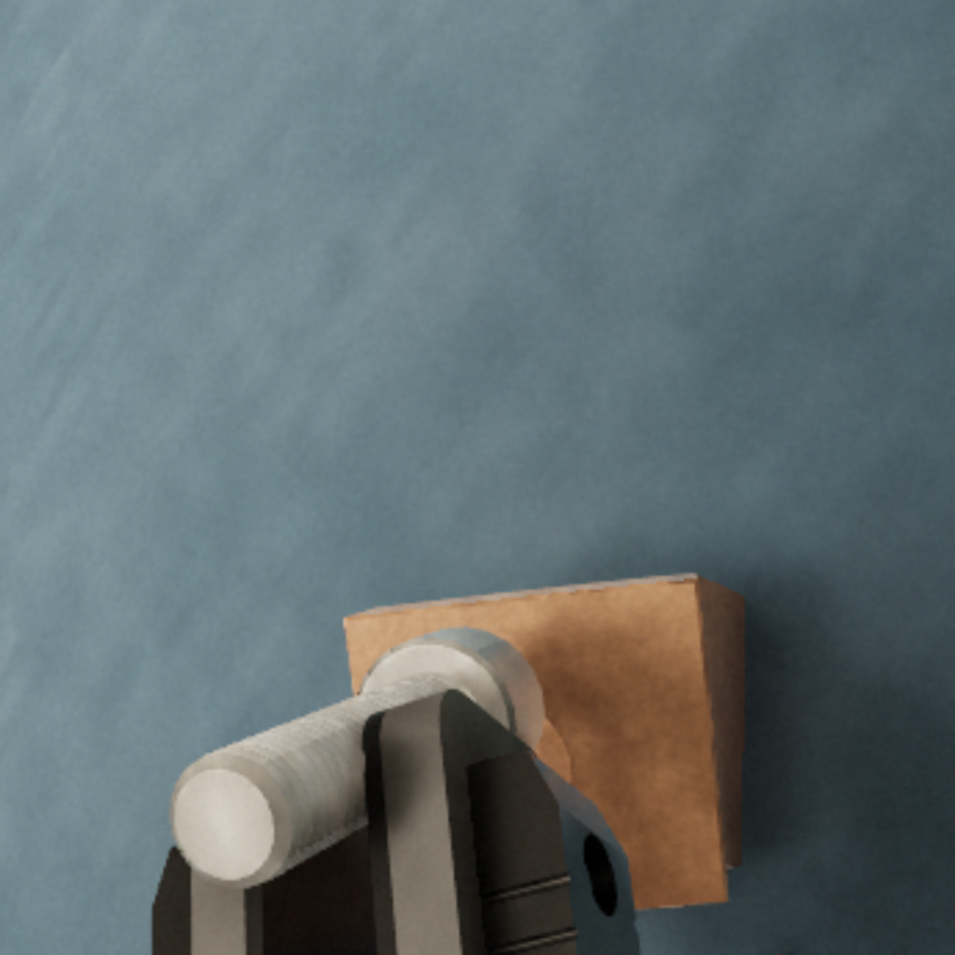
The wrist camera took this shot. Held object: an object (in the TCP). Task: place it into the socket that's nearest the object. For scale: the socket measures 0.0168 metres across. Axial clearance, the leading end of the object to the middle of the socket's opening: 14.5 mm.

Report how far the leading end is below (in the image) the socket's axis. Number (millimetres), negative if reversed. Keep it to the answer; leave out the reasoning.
-9.1
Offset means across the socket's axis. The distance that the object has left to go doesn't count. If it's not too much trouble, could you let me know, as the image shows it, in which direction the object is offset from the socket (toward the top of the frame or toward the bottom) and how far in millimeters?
Toward the top of the frame, 9.1 mm
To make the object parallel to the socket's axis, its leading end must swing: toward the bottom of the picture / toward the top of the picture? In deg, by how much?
down, 3°
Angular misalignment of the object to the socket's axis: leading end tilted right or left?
right
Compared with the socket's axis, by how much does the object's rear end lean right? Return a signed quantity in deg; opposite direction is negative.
-13
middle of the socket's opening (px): (491, 775)
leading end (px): (469, 707)
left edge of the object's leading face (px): (393, 702)
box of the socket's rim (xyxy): [413, 696, 571, 853]
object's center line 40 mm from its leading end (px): (284, 795)
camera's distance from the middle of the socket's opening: 16.7 cm
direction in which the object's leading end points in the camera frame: [0.37, -0.26, 0.89]
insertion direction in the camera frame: [0.16, -0.22, 0.96]
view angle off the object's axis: 22°
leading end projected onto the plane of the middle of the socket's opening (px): (485, 690)
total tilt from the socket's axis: 13°
